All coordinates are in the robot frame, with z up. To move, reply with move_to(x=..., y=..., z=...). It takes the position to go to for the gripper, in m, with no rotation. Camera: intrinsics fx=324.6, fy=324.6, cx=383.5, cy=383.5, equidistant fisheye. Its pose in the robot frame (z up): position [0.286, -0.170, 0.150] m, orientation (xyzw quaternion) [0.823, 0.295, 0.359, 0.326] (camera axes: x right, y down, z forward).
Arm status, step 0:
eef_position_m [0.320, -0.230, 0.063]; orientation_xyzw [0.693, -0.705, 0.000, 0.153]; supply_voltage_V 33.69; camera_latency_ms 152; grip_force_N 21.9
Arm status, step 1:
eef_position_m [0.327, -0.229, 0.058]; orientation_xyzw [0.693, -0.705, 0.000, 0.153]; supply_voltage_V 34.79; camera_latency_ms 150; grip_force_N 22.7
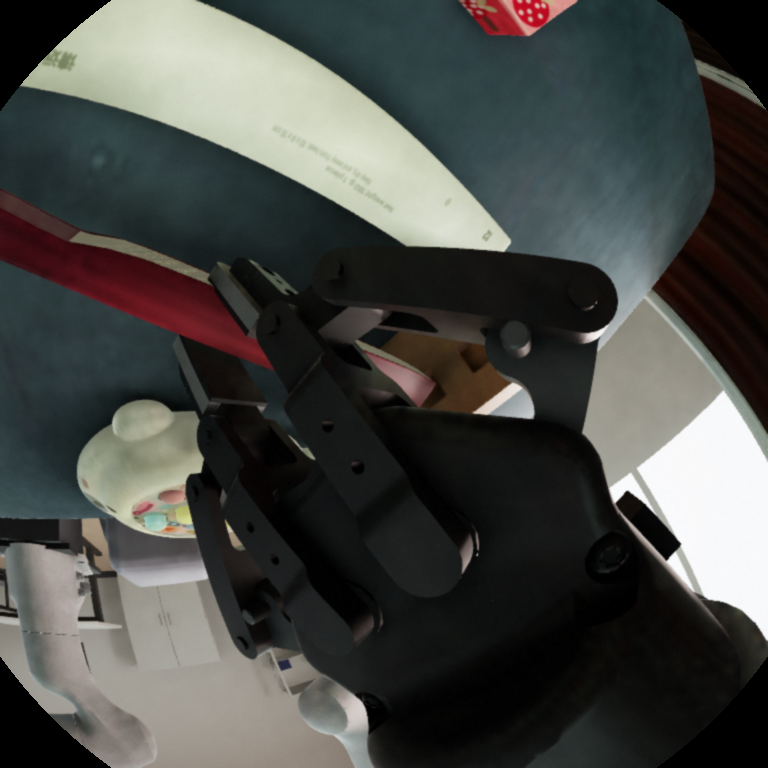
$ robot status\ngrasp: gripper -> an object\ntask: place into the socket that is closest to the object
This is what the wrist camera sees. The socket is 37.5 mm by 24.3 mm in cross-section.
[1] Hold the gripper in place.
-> move_to(x=0.327, y=-0.229, z=0.058)
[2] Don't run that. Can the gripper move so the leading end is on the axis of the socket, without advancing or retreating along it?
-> move_to(x=0.327, y=-0.231, z=0.056)
